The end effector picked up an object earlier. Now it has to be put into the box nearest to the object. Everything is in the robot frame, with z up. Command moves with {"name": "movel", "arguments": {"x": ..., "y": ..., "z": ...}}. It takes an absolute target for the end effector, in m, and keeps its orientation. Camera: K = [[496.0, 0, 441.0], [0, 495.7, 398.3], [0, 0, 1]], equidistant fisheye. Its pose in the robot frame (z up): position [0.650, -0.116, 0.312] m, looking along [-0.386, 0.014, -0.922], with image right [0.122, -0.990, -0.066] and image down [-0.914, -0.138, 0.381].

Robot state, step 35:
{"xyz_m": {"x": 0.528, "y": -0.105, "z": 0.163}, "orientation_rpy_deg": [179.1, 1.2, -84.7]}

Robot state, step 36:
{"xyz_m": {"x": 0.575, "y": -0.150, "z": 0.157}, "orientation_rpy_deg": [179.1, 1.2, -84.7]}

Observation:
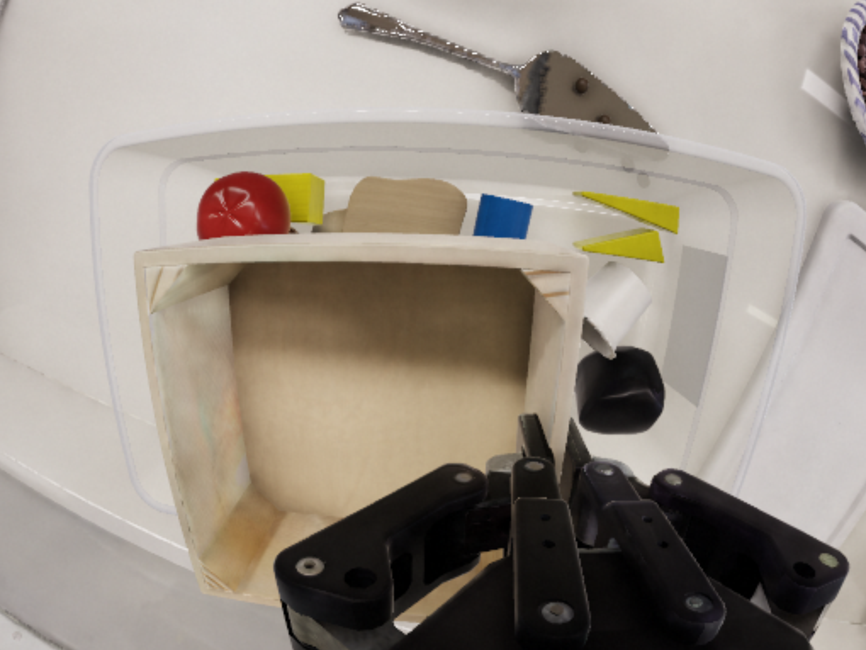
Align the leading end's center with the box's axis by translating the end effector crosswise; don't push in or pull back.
{"name": "movel", "arguments": {"x": 0.591, "y": -0.166, "z": 0.157}}
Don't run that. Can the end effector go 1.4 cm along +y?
{"name": "movel", "arguments": {"x": 0.575, "y": -0.136, "z": 0.157}}
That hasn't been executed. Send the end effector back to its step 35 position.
{"name": "movel", "arguments": {"x": 0.528, "y": -0.105, "z": 0.163}}
